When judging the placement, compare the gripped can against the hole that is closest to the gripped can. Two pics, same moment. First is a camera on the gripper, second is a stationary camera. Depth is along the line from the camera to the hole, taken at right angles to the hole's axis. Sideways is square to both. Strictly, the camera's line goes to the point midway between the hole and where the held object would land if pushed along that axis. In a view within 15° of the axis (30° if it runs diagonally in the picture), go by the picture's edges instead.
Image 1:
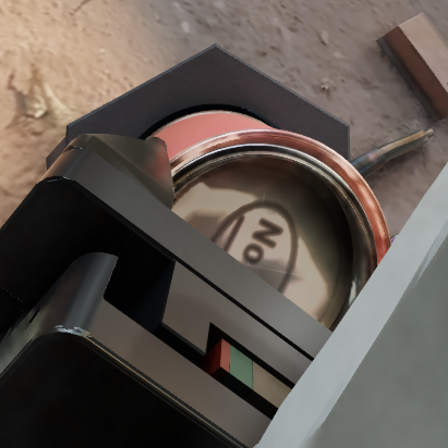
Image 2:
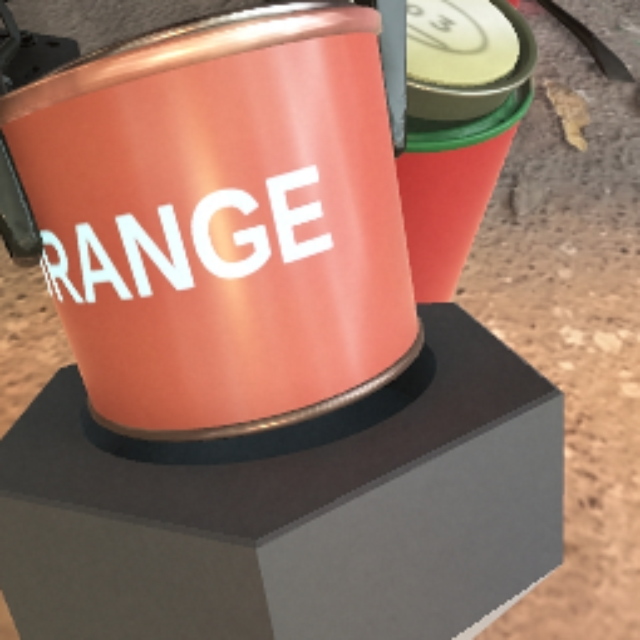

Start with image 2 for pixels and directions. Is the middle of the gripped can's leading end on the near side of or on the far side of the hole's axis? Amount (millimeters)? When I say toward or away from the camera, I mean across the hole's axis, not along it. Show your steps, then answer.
Image 2: leading end at [253, 359], hole at [254, 376]
Image 1: leading end at [213, 212], hole at [213, 210]
Let g be the gap along the axis, d the offset away from image 2's camera, and s the offset to the right in image 2
s ≈ 0.5 mm
In image 2 it looks 4.0 mm out along the axis: 0.94 g + 0.35 d = 4.0
In image 1 it looks -0.2 mm across the axis (right is positive): -0.99 d - 0.13 s = -0.2
Solving: g = 4.2 mm, d = 0.1 mm
Final answer: 0.1 mm to the far side

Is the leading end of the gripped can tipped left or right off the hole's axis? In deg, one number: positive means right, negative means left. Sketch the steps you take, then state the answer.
Leading end at [253, 359]
50 mm back along its center line: [200, 142]
If it were straight, that would be at [212, 139]
The difference has a component of 12.3 px left
At about 4.74 px/mm, that's 12.3 / 4.74 = 2.6 mm
Its back end leans asin(2.6 / 50) = 3° that way, so its leading end points right
Final answer: 3

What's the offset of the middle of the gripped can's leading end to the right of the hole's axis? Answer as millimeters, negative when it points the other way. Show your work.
Leading end at [253, 359], hole at [254, 376]
Gap along the axis ≈ 4.3 mm
Pushed straight in, it lands at [256, 375]
Its miss has a component of 1.9 px right
Scale that way ≈ 4.13 px/mm
Offset = 1.9 / 4.13 = 0.5 mm
Final answer: 0.5
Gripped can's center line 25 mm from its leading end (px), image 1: [225, 233]
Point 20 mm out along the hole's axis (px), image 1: [219, 224]
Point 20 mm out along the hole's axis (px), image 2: [239, 296]
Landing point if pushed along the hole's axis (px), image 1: [212, 209]
